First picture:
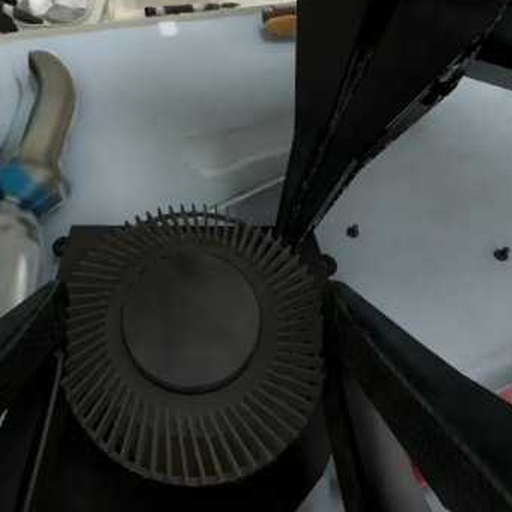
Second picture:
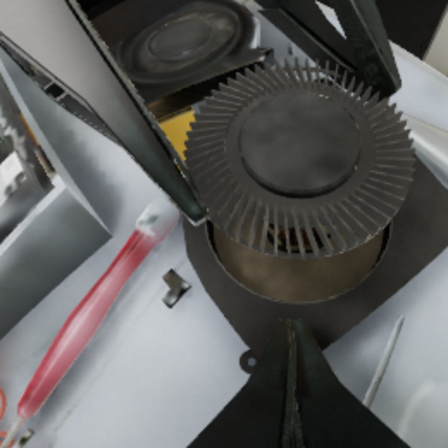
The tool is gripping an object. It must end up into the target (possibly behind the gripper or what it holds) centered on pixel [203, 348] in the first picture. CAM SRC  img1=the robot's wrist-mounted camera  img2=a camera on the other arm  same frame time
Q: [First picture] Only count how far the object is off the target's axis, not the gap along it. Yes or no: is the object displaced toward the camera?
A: Yes
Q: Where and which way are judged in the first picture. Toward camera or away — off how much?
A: 2.8 mm toward the camera.
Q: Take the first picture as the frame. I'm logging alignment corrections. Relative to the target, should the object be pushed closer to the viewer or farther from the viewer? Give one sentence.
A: It should be pushed farther from the viewer.
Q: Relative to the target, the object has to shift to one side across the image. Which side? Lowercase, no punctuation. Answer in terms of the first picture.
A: right
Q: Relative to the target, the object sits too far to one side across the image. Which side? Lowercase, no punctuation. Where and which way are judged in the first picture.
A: left
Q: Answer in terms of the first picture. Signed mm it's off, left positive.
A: 2.6 mm
